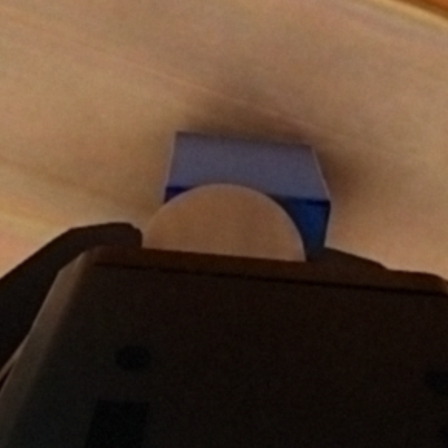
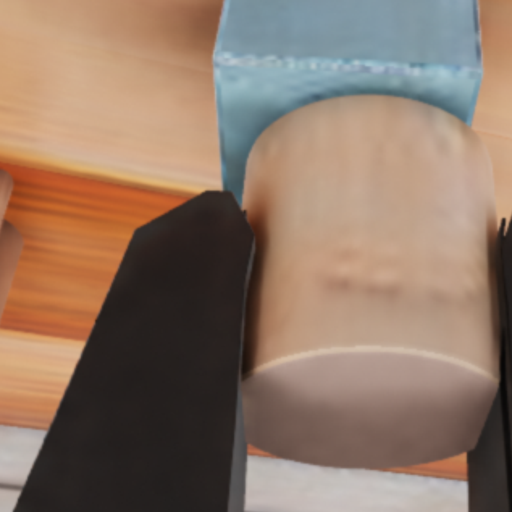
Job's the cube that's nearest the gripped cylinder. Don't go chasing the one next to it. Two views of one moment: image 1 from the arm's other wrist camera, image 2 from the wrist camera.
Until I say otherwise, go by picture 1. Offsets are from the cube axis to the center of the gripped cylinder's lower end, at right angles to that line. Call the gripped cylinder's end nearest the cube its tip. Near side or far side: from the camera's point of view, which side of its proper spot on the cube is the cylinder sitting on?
Near side
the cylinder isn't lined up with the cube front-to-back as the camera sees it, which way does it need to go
back, away from the camera
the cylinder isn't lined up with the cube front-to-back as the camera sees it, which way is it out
forward, toward the camera
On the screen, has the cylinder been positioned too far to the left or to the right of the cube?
It has been positioned too far to the left.
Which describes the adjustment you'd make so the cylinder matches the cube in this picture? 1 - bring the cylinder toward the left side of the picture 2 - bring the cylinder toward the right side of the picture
2
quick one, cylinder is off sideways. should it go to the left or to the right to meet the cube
to the right
